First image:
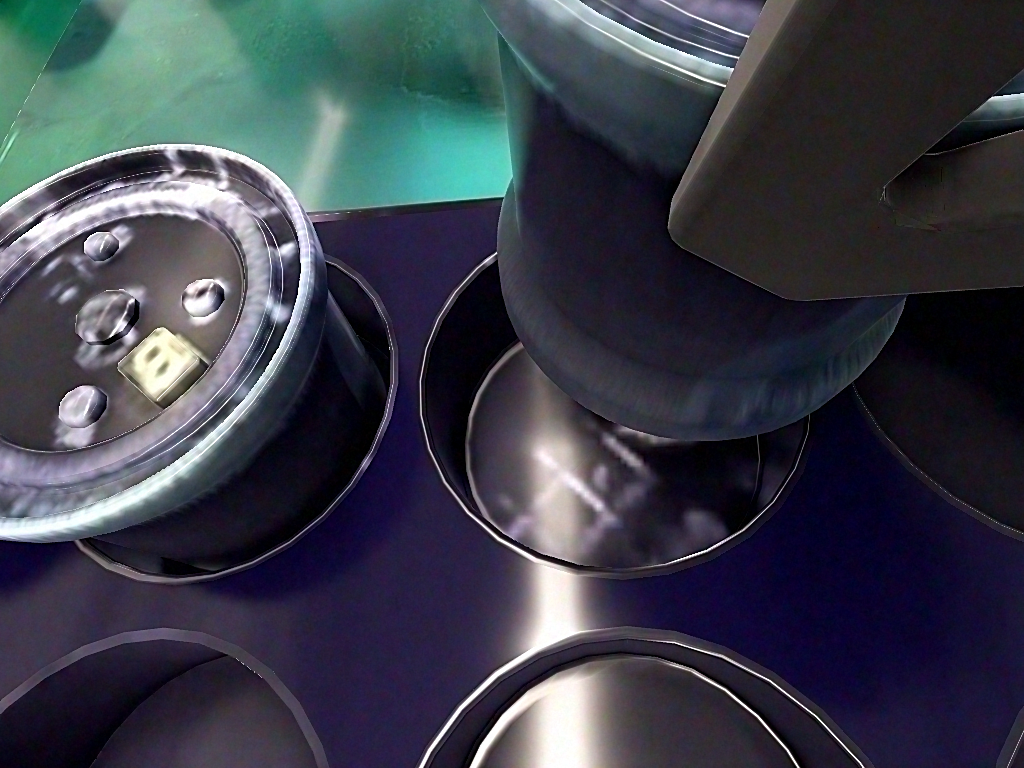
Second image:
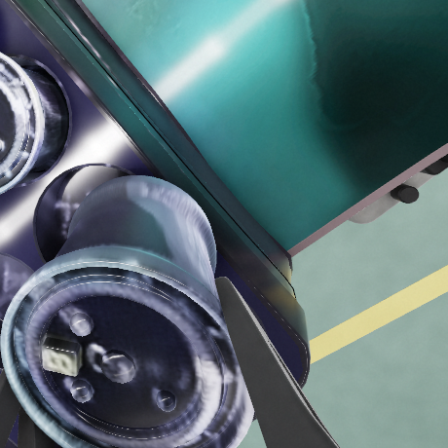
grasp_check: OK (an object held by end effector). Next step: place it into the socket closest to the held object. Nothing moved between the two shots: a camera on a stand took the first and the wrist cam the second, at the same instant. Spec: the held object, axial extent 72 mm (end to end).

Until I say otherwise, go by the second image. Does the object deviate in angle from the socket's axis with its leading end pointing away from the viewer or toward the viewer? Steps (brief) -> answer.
If it were straight, the object would be seen about 24° from end-on
It's seen about 31° from end-on
Its rear end leans 31 - 24 = 7° away from the viewer, so its leading end points toward the viewer
Answer: Toward
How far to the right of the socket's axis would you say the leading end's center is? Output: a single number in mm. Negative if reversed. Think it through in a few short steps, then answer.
Leading end at [139, 240], socket at [96, 230]
Gap along the axis ≈ 7.5 mm
Pushed straight in, it lands at [140, 234]
Its miss has a component of 42.7 px to the right
Scale that way ≈ 1.88 px/mm
Offset = 42.7 / 1.88 = 22.7 mm
Answer: 22.7
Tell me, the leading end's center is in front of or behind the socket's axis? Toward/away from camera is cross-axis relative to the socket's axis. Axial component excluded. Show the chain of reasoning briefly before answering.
The second image: leading end at [139, 240], socket at [96, 230]
The first image: leading end at [684, 266], socket at [606, 372]
Let g be the gap along the axis, d the offset away from the second image's camera, and s the offset to the right in the second image
s ≈ 22.8 mm
In the second image it looks -6.7 mm out along the axis: 0.43 g + 0.89 d - 0.14 s = -6.7
In the first image it looks 20.6 mm out along the axis: 0.47 g - 0.72 d + 0.51 s = 20.6
Solving: g = 7.5 mm, d = -7.6 mm
Answer: In front
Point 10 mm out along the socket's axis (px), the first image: [607, 345]
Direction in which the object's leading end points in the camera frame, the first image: [0.05, 0.37, 0.93]
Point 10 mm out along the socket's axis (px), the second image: [92, 238]
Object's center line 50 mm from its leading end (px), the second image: [126, 315]
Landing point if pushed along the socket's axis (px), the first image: [680, 289]
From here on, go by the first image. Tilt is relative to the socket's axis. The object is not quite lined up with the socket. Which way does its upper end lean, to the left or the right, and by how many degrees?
To the right, 5°
